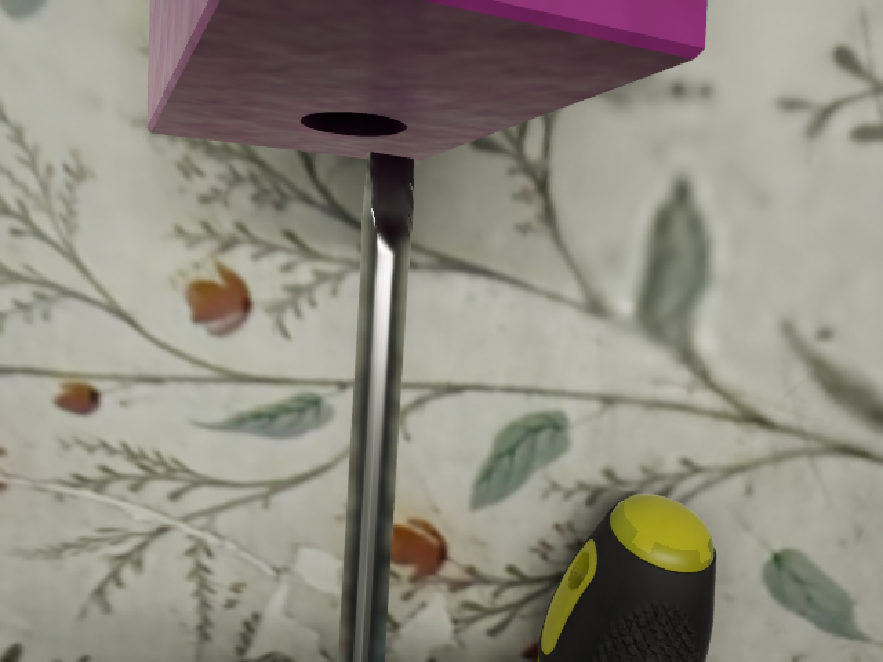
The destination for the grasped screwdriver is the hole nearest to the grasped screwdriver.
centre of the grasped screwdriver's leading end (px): [391, 155]
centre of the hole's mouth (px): [354, 124]
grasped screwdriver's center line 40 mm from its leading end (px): [368, 553]
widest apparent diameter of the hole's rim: 106 px
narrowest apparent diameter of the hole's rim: 23 px
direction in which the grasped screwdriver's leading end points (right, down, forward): [0.06, -1.00, -0.02]
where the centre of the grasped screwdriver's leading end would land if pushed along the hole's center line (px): [392, 128]
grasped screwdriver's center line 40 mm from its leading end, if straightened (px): [377, 552]

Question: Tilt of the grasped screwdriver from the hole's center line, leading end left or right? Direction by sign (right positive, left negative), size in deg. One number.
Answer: 1.3

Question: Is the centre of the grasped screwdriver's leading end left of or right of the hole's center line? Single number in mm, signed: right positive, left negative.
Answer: 3.8

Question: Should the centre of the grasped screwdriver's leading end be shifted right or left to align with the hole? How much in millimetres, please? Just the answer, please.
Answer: left, 3.8 mm
